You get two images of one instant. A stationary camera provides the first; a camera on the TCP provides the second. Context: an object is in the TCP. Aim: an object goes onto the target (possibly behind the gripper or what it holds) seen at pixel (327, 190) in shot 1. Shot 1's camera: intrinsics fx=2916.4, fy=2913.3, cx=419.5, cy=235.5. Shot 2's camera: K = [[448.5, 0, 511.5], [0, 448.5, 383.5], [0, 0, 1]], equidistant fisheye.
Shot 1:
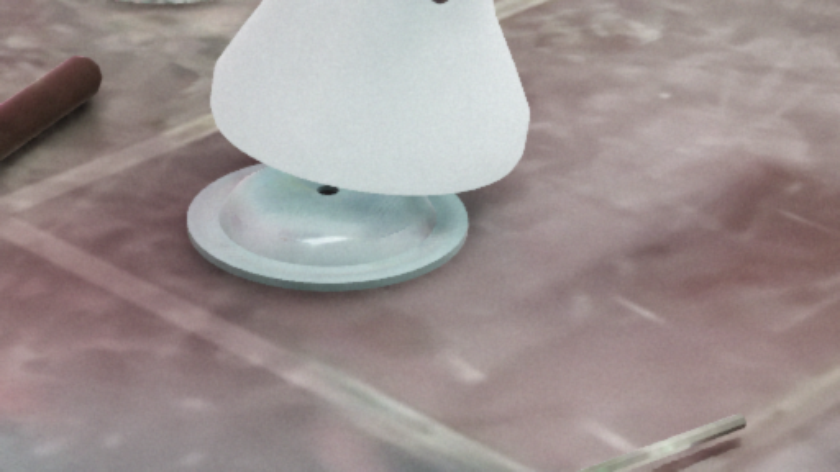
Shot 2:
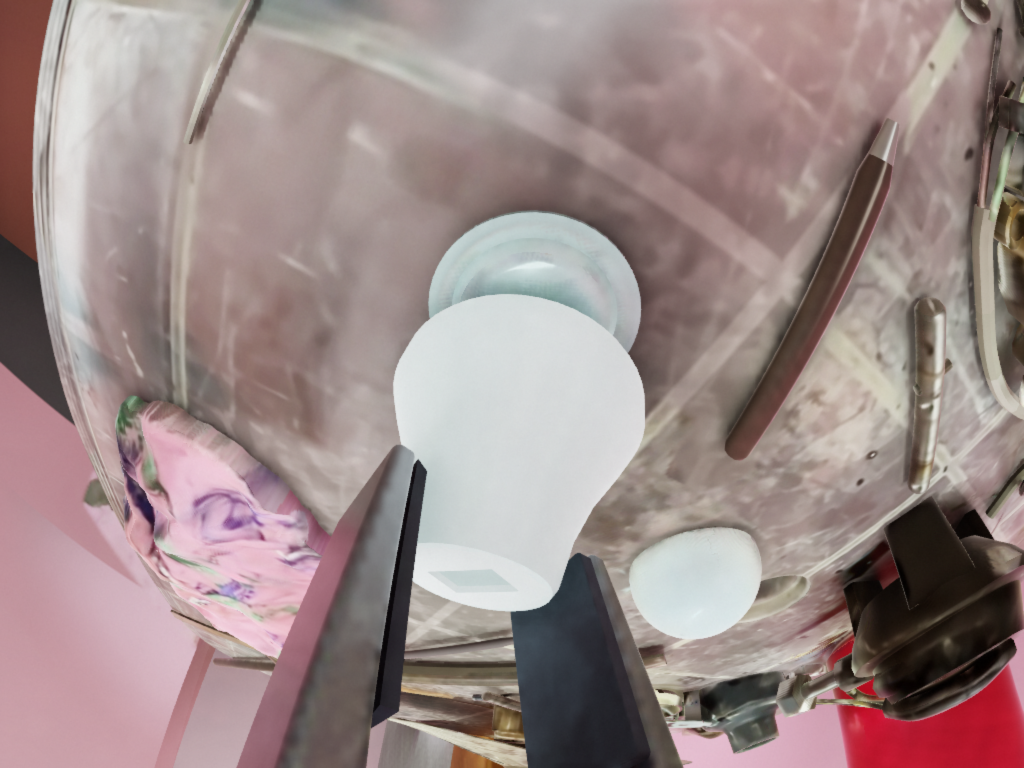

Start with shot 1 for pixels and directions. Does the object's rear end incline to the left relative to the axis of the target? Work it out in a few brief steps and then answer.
Leading end at [366, 130]
20 mm back along its center line: [382, 29]
If it were straight, that would be at [367, 29]
The difference has a component of 14.4 px to the right
At about 5.55 px/mm, that's 14.4 / 5.55 = 2.6 mm
Its rear end leans asin(2.6 / 20) = 7° that way, so its leading end points to the left
Answer: no
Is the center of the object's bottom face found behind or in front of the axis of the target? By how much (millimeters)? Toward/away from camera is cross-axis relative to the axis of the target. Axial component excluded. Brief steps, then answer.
Shot 1: leading end at [366, 130], target at [327, 190]
Shot 2: leading end at [520, 397], target at [533, 328]
Let g be the gap along the axis, d the offset away from shot 1's camera, and s the offset to the right in shot 1
s ≈ 6.9 mm
In shot 1 it looks 11.0 mm out along the axis: 0.9 g + 0.44 d = 11.0
In shot 2 it looks 16.6 mm out along the axis: 0.51 g + 0.81 d + 0.29 s = 16.6
Solving: g = 4.9 mm, d = 14.9 mm
Answer: 14.9 mm behind
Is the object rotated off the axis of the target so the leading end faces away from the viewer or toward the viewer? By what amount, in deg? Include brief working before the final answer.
Leading end at [366, 130]
20 mm back along its center line: [382, 29]
If it were straight, that would be at [367, 29]
The difference has a component of 2.0 px away from the viewer
At about 2.18 px/mm, that's 2.0 / 2.18 = 0.9 mm
Its rear end leans asin(0.9 / 20) = 3° that way, so its leading end points toward the viewer
Answer: 3 deg toward
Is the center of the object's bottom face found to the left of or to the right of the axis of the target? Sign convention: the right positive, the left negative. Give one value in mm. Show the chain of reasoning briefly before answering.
Leading end at [366, 130], target at [327, 190]
Gap along the axis ≈ 4.9 mm
Pushed straight on, it lands at [366, 154]
Its miss has a component of 38.0 px to the right
Scale that way ≈ 5.51 px/mm
Offset = 38.0 / 5.51 = 6.9 mm
Answer: 6.9
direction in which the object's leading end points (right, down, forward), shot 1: [-0.15, 0.90, 0.41]
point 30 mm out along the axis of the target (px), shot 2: [525, 417]
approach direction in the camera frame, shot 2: [0.08, -0.61, 0.79]
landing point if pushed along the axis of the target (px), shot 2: [522, 384]
